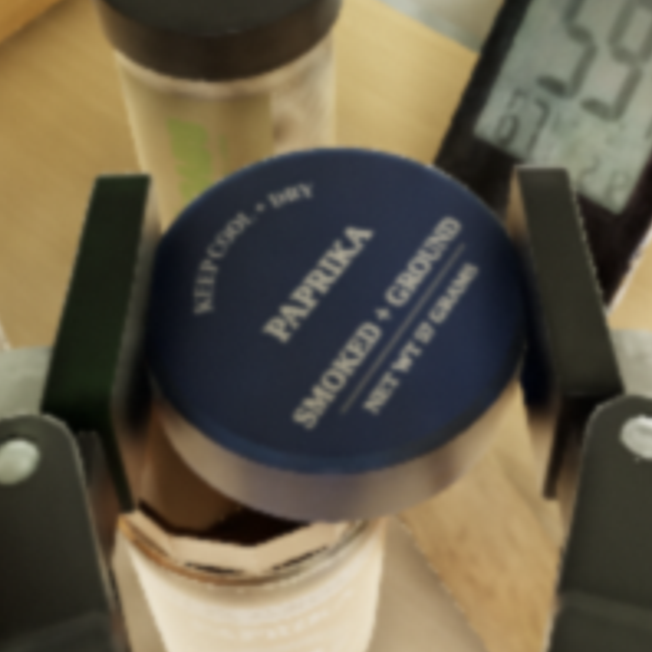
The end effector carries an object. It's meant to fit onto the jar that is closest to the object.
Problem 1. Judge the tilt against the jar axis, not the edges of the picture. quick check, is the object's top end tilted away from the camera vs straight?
yes
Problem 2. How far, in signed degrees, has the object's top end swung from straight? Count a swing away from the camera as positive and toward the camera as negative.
+3°
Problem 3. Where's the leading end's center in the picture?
(336, 345)
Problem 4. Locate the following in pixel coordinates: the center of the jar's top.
(245, 394)
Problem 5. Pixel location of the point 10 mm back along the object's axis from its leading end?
(335, 303)
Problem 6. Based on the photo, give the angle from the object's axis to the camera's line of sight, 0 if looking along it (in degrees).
32
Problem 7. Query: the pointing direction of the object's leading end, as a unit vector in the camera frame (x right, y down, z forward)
[-0.03, 0.67, 0.74]
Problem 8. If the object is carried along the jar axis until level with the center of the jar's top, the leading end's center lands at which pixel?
(336, 390)
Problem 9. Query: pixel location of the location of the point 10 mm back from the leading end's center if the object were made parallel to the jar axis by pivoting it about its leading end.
(336, 307)
